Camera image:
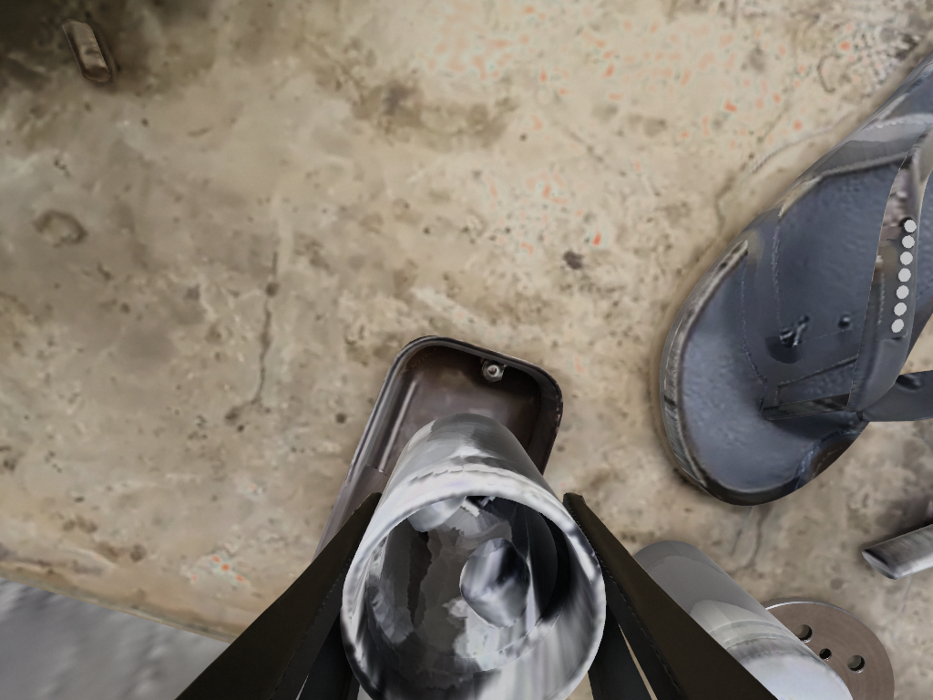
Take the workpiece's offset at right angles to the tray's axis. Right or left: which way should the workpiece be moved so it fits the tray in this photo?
left
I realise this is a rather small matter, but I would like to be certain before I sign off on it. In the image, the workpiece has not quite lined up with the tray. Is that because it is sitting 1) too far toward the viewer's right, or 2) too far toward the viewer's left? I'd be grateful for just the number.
1
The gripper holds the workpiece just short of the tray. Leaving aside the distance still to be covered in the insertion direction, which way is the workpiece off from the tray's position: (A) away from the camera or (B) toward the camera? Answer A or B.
B
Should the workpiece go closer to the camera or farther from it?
Farther
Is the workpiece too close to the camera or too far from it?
Too close
